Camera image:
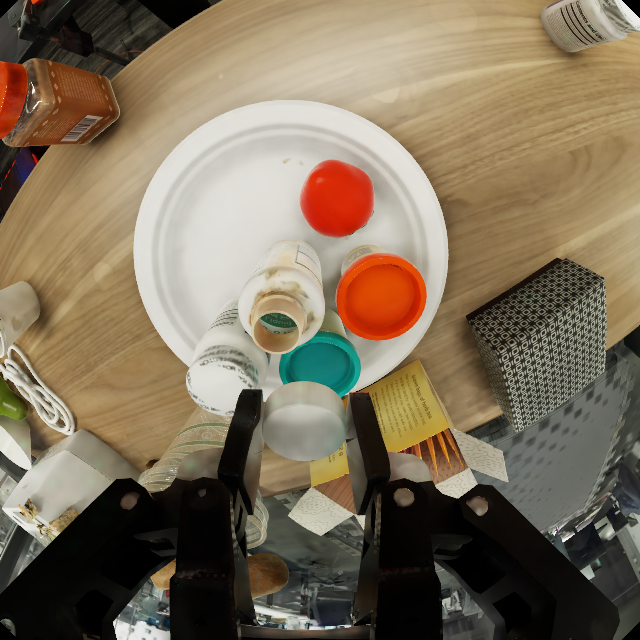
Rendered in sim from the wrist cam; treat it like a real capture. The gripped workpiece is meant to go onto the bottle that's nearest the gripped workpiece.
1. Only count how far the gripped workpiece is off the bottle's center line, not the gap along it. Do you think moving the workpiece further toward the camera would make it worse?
No

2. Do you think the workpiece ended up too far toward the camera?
No

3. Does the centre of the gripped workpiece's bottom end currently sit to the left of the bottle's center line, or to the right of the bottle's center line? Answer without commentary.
right

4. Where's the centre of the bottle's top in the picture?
(276, 333)

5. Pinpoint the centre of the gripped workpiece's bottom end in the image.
(304, 412)

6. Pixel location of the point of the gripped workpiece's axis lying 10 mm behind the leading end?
(303, 433)

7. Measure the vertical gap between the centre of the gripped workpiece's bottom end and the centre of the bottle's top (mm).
35 mm

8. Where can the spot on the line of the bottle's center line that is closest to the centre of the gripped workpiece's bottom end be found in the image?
(264, 387)

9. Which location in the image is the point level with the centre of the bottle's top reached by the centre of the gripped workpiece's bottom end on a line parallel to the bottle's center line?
(306, 355)

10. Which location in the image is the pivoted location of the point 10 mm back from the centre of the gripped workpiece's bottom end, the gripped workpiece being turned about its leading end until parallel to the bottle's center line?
(303, 433)

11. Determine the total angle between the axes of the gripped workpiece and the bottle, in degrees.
1°
